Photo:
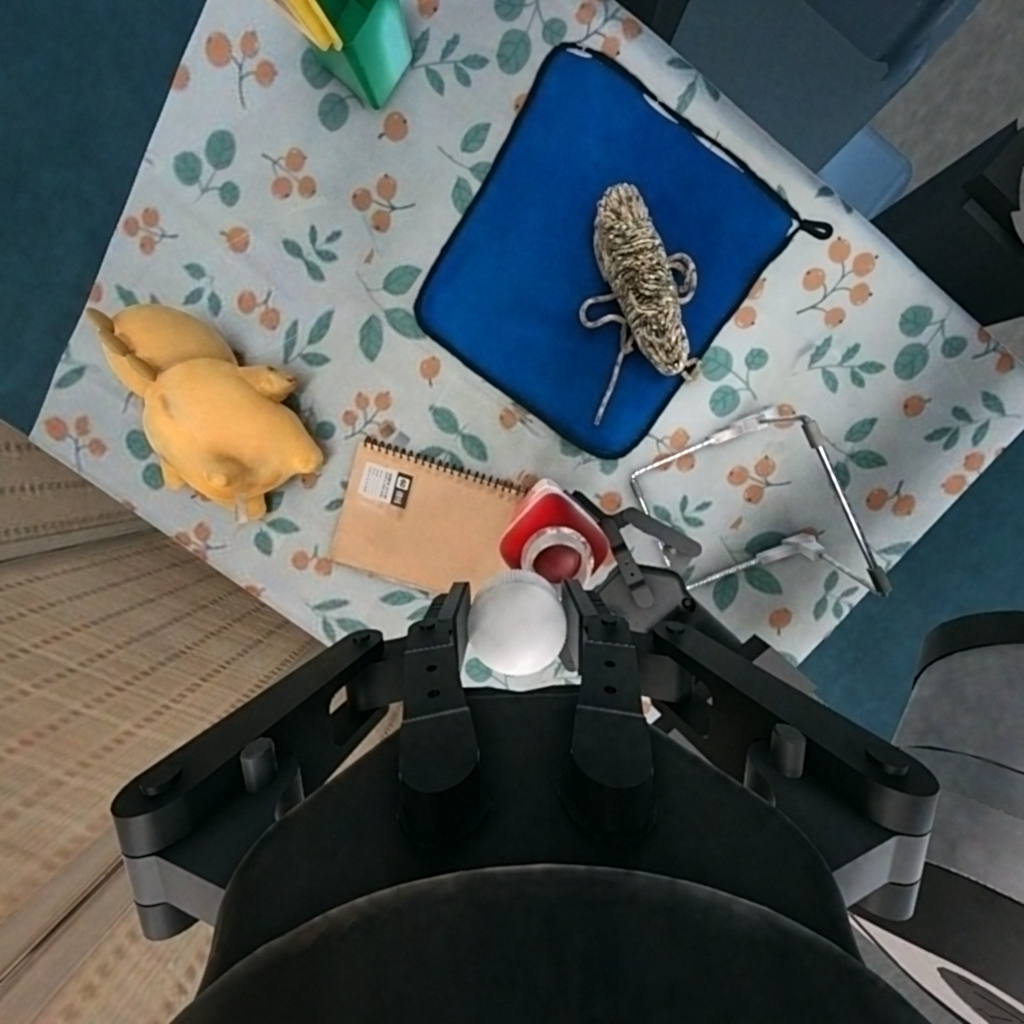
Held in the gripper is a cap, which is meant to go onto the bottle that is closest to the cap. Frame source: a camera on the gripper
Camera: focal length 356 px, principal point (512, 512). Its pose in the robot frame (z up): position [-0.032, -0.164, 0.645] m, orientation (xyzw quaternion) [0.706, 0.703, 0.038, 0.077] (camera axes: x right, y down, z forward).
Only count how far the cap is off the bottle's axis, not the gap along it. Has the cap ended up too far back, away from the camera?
Yes
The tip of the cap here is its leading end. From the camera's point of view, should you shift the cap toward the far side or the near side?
The near side
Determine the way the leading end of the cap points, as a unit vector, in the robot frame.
[0.07, -0.06, -1.00]
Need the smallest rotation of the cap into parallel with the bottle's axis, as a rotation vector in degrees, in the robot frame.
[3, 4, 0]
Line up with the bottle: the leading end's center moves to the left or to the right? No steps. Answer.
right
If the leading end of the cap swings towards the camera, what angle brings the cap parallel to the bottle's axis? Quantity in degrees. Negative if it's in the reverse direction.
4
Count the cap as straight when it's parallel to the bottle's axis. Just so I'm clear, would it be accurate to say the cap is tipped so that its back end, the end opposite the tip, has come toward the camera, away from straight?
Yes
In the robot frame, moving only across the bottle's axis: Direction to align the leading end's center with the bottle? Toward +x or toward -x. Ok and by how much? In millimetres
-x, 10.0 mm
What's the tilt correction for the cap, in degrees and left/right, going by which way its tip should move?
3° right
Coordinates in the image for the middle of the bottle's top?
(559, 571)
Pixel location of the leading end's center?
(516, 613)
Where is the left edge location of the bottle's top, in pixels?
(527, 572)
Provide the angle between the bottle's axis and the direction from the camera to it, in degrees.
19°
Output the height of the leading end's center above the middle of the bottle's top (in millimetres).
29.1 mm
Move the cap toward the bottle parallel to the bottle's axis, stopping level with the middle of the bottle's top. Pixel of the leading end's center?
(518, 589)
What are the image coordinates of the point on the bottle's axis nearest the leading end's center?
(564, 593)
